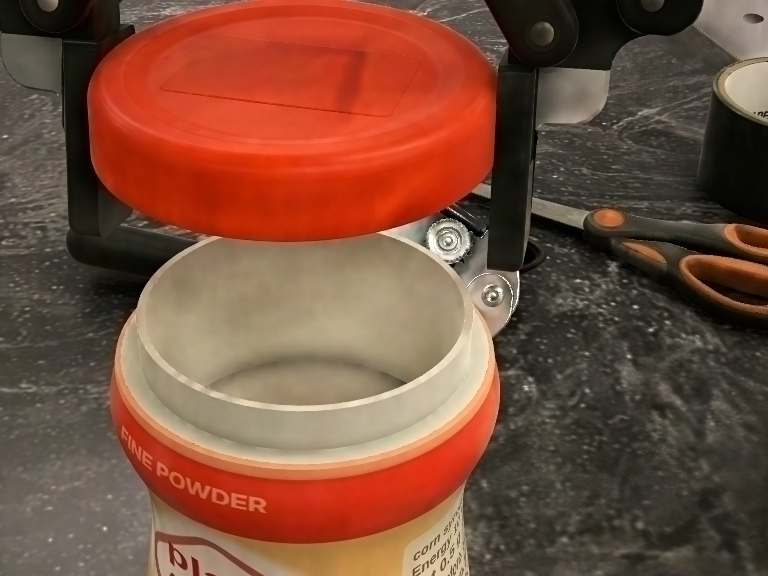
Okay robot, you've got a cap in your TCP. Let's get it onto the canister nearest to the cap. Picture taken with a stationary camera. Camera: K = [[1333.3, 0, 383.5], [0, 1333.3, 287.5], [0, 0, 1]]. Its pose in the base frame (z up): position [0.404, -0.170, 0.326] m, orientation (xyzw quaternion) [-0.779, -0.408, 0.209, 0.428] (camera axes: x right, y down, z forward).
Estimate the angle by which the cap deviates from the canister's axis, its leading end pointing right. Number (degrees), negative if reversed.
0.7
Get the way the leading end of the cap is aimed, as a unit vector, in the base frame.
[0.01, 0.01, -1.00]
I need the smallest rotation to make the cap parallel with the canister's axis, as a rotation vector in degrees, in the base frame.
[0, 1, 0]
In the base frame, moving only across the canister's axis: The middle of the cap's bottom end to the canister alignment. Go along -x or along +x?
+x
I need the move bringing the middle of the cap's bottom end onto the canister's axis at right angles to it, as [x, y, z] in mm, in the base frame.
[7.5, -3.0, 0.0]
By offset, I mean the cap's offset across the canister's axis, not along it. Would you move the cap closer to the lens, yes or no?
Yes
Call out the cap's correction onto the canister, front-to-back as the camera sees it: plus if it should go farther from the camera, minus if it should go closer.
-8 mm
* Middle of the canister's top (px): [305, 304]
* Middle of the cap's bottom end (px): [295, 139]
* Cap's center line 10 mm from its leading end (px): [294, 88]
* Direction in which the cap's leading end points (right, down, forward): [-0.01, 0.84, 0.54]
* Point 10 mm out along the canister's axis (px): [305, 260]
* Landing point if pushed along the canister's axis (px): [297, 281]
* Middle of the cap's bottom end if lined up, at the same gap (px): [304, 159]
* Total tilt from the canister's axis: 0.9 degrees
